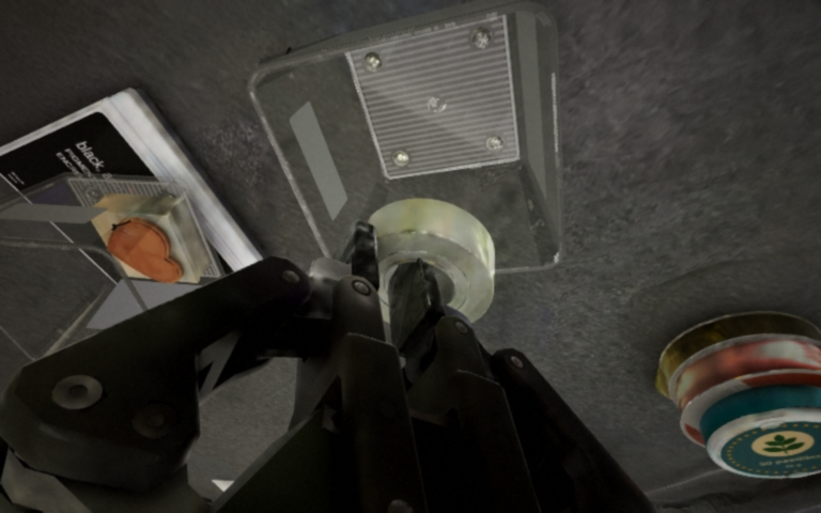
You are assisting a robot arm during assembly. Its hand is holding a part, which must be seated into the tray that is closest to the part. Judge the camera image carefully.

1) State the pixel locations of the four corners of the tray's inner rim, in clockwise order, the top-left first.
(247, 76), (547, 4), (559, 264), (344, 283)

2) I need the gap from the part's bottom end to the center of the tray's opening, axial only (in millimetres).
7.9

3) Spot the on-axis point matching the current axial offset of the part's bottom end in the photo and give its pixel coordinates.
(417, 191)

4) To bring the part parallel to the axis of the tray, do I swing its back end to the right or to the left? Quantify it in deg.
1° right

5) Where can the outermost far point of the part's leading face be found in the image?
(416, 295)

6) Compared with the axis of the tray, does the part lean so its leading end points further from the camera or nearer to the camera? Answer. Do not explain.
nearer

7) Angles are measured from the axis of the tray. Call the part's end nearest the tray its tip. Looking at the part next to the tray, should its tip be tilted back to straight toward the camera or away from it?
Its tip should be tilted back away from the camera.

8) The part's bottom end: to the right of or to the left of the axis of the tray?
right

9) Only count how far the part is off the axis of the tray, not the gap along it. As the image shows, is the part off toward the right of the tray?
Yes

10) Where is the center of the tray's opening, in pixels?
(419, 180)

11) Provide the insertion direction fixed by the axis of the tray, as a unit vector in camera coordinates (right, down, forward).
[0.14, -0.65, 0.75]

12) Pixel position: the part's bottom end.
(425, 252)

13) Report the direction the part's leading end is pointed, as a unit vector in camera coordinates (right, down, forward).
[0.16, -0.68, 0.71]

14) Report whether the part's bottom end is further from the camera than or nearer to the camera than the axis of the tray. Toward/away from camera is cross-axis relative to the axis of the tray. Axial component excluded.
further

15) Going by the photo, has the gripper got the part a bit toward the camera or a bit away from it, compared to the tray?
A bit away from the camera, 27.0 mm.

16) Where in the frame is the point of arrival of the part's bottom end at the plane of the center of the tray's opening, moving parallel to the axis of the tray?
(427, 239)
